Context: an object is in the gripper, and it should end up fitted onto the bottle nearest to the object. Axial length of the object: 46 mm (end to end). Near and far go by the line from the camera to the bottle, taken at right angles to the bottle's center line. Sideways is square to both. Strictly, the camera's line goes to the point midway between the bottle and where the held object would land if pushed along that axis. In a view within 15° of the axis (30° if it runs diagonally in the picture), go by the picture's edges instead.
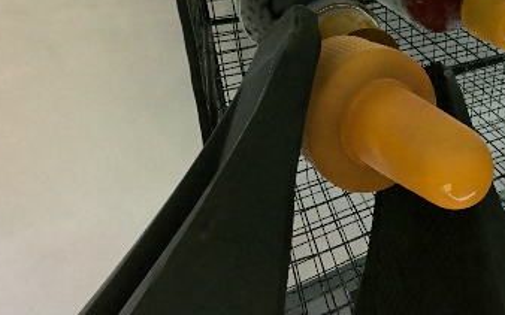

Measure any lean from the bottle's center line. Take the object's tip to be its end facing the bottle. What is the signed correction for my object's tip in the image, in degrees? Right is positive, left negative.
10.4°
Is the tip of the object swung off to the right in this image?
No.
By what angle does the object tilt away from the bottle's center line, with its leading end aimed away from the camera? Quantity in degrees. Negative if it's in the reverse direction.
12.0
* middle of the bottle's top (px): (362, 69)
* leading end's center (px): (341, 98)
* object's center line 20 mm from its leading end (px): (379, 124)
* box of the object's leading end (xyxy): [277, 35, 396, 162]
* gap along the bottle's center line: 10 mm
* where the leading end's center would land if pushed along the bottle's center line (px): (329, 80)
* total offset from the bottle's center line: 10 mm
